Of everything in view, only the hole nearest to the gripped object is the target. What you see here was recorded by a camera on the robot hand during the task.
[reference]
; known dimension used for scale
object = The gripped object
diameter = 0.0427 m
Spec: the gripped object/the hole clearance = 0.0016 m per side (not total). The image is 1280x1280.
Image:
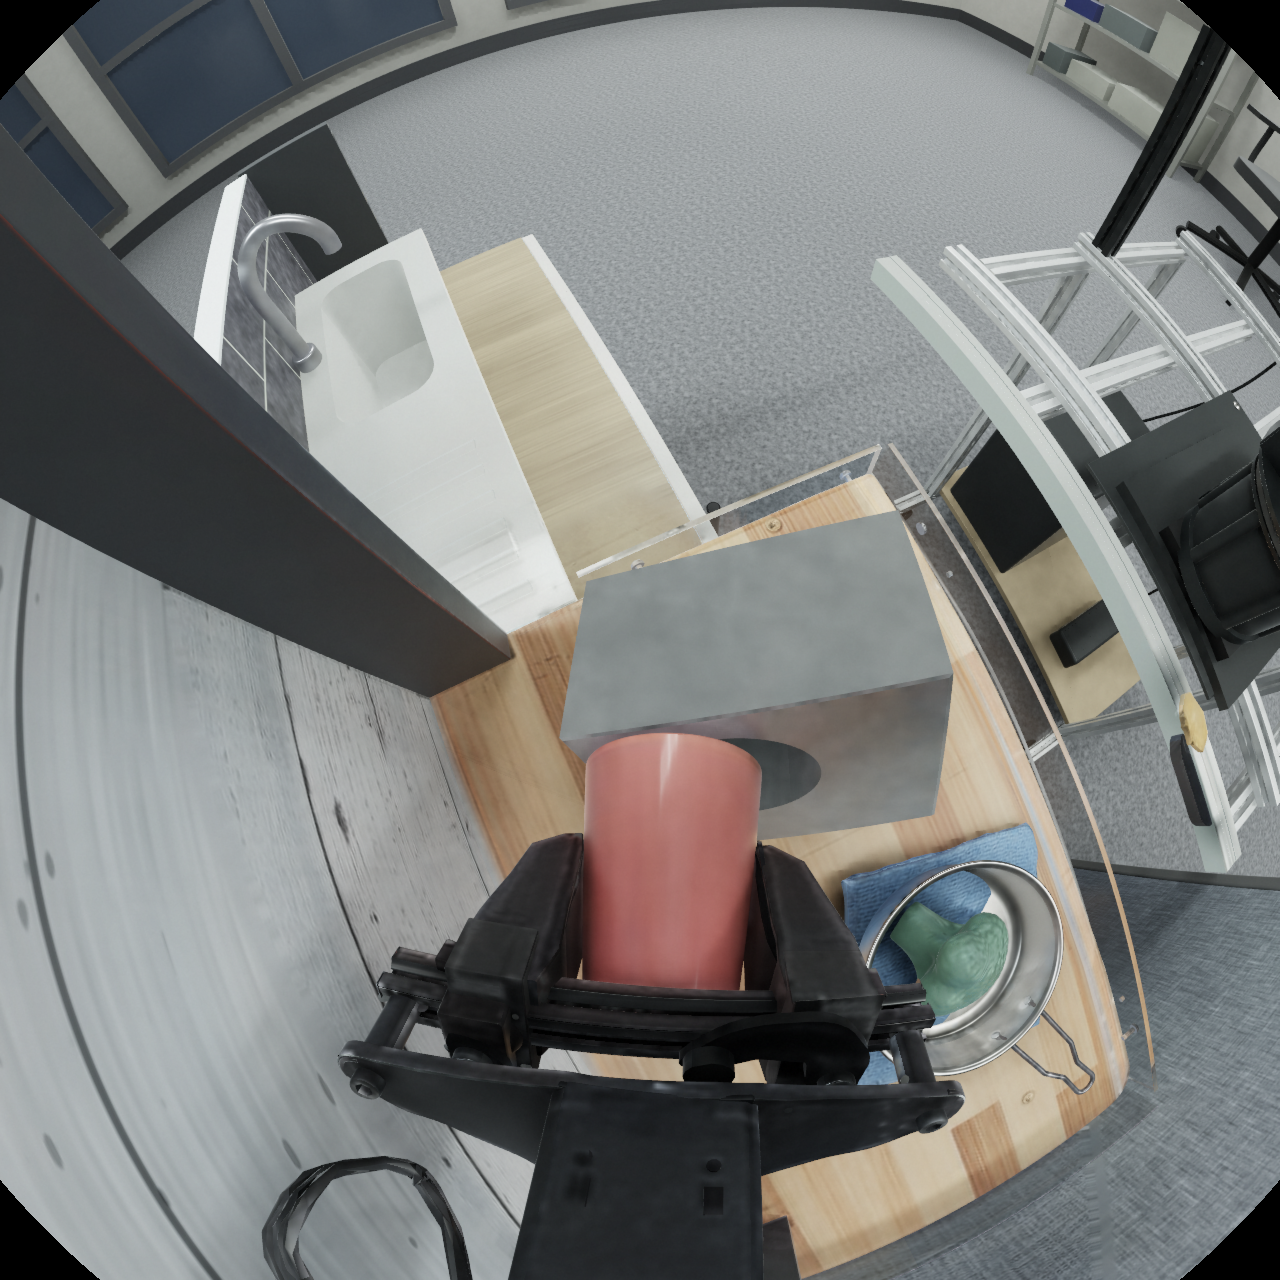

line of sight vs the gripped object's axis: 65°
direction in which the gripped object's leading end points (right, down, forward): [0.08, -0.78, 0.62]
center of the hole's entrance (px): (733, 780)

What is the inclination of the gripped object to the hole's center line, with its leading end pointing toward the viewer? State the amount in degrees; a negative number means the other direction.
0
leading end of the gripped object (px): (673, 774)
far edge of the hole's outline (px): (729, 812)

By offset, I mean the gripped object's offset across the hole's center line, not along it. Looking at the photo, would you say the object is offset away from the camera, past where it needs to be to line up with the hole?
No
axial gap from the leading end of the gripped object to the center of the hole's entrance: 3.4 mm
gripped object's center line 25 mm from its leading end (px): (668, 873)
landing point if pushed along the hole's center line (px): (674, 762)
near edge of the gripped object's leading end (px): (669, 731)

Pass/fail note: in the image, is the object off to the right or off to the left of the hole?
Off to the left

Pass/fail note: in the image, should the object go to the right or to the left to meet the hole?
To the right
